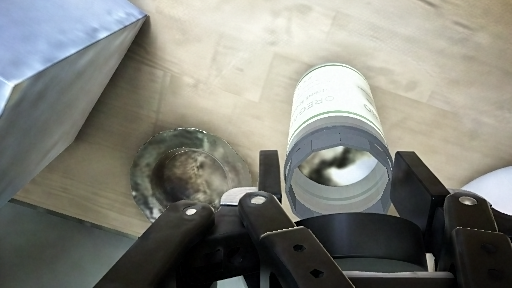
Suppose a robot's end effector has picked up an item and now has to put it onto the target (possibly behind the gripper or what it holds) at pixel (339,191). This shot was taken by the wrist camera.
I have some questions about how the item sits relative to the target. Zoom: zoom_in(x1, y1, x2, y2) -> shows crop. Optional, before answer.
zoom_in(180, 18, 450, 288)
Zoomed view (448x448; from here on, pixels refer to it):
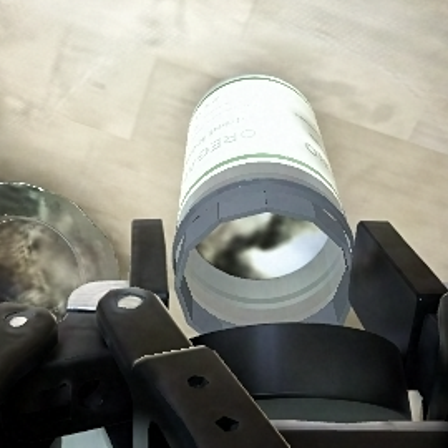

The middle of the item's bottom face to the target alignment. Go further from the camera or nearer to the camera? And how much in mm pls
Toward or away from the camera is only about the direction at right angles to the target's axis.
further, 0.1 mm

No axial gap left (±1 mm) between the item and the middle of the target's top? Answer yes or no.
no

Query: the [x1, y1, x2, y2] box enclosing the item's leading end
[154, 321, 400, 400]

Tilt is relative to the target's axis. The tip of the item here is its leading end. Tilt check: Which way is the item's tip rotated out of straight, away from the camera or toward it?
The tip is rotated 32° toward the camera.

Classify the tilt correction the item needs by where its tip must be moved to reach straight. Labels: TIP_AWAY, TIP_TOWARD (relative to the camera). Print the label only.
TIP_AWAY

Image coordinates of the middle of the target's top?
(264, 288)

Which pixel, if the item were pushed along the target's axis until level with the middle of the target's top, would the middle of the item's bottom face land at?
(265, 288)

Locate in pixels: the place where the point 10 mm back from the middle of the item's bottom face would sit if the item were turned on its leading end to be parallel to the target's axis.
(278, 399)

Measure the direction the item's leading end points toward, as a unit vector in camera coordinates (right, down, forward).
[0.01, -0.86, 0.51]

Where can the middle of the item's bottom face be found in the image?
(274, 366)

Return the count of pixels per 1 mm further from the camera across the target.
3.4

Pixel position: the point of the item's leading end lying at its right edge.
(401, 359)
